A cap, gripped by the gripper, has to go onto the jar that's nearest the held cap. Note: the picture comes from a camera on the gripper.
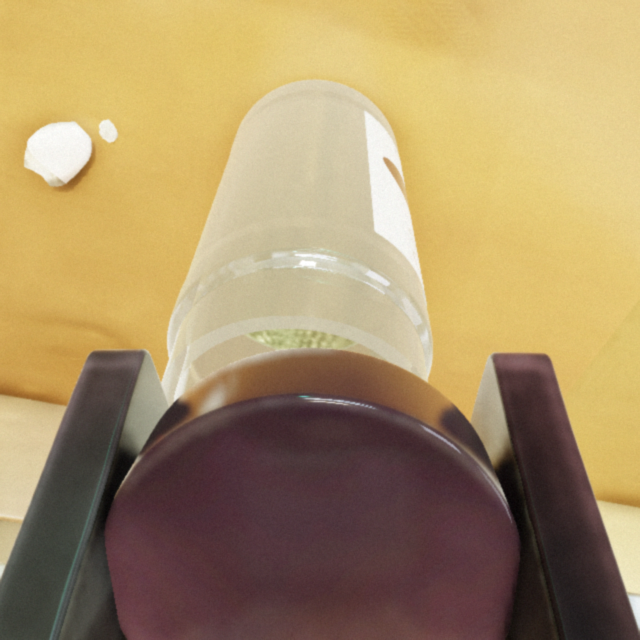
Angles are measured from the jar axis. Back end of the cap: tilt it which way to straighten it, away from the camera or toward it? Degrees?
Away from the camera, 20°

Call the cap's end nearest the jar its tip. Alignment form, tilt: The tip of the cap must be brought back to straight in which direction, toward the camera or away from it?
The tip must be brought back 20° toward the camera.

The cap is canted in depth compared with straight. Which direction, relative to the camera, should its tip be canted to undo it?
Toward the camera

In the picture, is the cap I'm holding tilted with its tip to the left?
No

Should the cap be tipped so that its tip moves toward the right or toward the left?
Its tip should move toward the left.

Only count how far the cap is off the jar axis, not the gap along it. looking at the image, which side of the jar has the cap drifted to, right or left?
right

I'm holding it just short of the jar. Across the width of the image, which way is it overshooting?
To the right.

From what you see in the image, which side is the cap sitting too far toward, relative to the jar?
The right
